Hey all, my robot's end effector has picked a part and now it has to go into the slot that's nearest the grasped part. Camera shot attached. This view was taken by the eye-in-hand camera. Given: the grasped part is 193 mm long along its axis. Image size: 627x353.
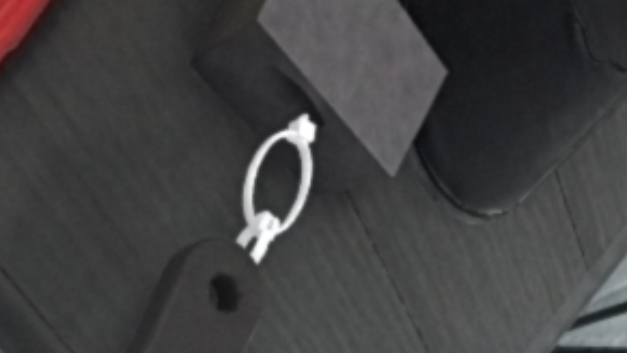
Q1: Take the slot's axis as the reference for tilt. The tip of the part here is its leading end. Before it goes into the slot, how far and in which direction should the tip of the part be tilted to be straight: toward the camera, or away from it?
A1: 5° toward the camera

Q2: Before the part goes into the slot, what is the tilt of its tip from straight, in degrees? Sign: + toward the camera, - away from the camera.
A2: -5°

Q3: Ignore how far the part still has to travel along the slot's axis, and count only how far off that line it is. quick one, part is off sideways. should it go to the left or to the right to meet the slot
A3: to the left

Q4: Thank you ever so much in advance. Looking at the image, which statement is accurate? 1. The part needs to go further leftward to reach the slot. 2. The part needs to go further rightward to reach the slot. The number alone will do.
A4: 1

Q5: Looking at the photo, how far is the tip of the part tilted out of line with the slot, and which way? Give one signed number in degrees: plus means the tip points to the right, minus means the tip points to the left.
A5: -2°

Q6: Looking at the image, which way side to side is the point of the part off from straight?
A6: Left
